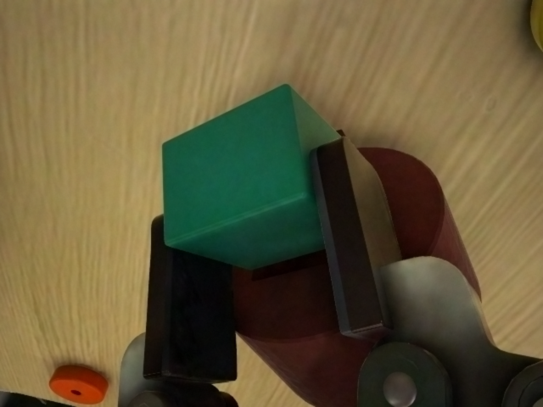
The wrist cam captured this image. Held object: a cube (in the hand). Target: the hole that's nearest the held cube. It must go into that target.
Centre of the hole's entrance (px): (314, 228)
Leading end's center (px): (299, 209)
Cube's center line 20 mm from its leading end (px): (256, 184)
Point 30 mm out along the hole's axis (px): (258, 143)
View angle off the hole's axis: 51 degrees
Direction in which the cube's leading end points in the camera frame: [0.52, 0.28, 0.80]
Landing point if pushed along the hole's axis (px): (313, 231)
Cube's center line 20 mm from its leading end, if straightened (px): (260, 150)
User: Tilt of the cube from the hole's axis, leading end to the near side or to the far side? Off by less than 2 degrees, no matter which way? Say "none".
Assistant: Far side
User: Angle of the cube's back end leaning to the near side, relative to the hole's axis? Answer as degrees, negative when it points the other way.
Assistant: 25
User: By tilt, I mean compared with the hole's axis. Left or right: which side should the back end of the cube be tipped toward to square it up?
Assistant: Right
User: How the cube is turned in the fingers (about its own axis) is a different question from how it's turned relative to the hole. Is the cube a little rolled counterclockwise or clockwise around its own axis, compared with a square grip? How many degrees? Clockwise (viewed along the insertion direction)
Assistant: Clockwise, 1 degree
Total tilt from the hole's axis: 28 degrees
